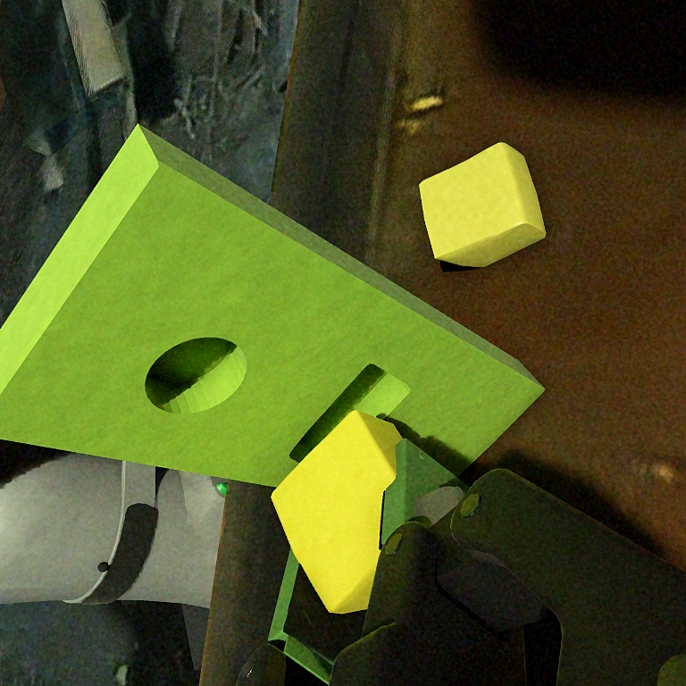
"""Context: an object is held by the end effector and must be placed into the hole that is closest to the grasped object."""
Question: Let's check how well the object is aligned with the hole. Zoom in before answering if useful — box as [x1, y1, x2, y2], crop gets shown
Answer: [180, 290, 510, 620]
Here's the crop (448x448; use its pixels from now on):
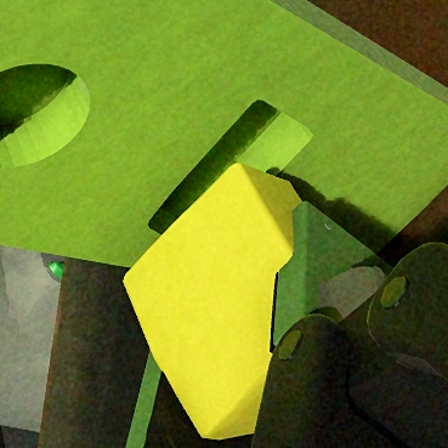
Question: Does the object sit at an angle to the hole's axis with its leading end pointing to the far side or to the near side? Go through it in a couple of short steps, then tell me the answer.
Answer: Leading end at (201, 231)
20 mm back along its center line: (249, 318)
If it were straight, that would be at (247, 315)
The difference has a component of 4.3 px to the far side
At about 2.45 px/mm, that's 4.3 / 2.45 = 1.8 mm
Its rear end leans asin(1.8 / 20) = 5° that way, so its leading end points to the near side
Final answer: Near side
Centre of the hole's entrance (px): (227, 181)
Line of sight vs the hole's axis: 56°
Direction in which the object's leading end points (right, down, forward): [-0.45, -0.68, 0.58]
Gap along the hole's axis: 8.5 mm
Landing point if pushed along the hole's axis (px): (183, 199)
